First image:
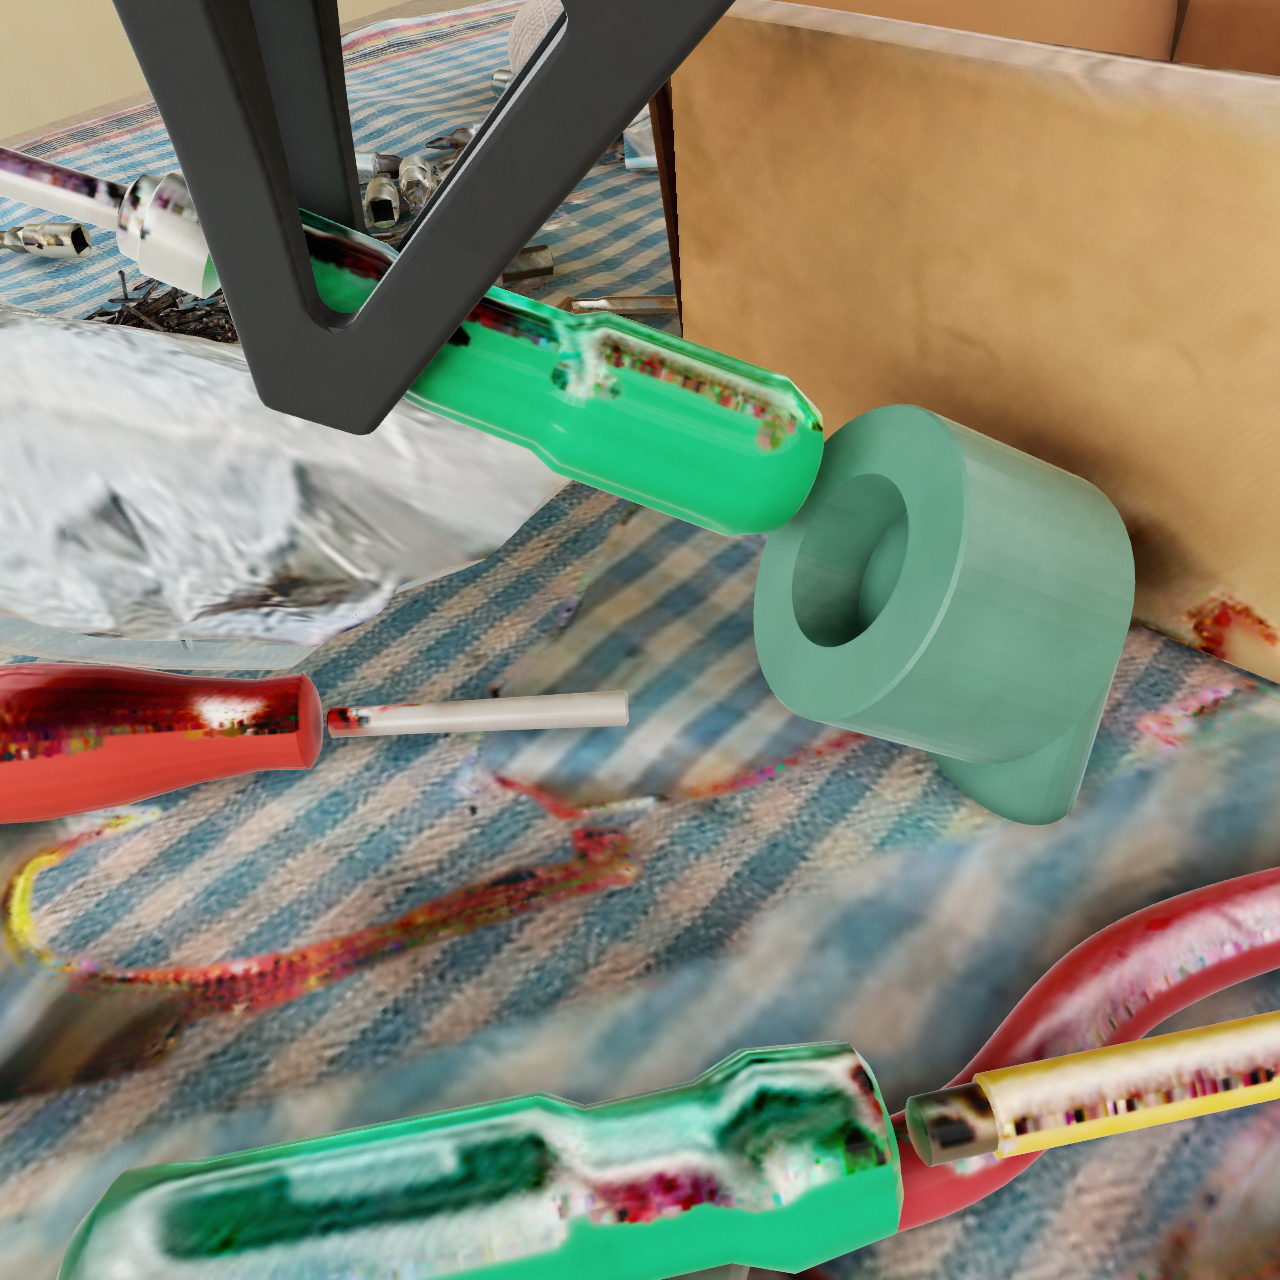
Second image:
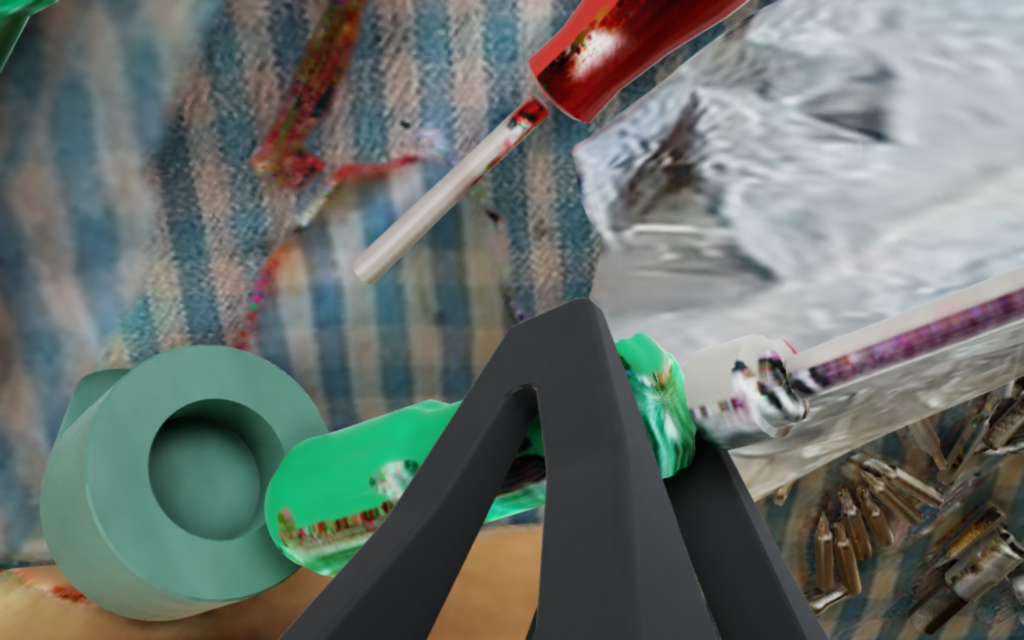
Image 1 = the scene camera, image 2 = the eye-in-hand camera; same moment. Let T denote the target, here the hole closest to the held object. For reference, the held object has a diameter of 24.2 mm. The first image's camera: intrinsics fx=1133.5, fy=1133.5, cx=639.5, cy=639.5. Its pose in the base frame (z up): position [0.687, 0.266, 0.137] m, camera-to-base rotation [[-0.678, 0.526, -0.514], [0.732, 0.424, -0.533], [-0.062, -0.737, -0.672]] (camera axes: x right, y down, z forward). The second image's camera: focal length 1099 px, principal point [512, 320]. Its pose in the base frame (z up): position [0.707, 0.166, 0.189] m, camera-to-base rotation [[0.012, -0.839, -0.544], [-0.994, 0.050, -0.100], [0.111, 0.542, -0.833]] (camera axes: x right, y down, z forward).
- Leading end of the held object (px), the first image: [801, 472]
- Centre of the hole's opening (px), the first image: [846, 560]
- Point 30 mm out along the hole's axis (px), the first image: [660, 495]
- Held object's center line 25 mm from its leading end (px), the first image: [641, 416]
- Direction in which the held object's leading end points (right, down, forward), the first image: [0.93, 0.28, 0.24]
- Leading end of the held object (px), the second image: [305, 514]
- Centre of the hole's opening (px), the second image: [220, 468]
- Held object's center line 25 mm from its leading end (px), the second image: [399, 483]
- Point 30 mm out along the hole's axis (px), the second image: [291, 426]
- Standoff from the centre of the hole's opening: 3.8 mm
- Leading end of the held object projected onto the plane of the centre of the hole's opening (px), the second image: [296, 518]
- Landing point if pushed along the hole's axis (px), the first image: [821, 480]
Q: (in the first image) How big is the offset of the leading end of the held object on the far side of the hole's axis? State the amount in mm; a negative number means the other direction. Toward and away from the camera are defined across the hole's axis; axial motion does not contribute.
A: 13.4
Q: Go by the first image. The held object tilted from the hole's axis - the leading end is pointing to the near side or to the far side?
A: Near side
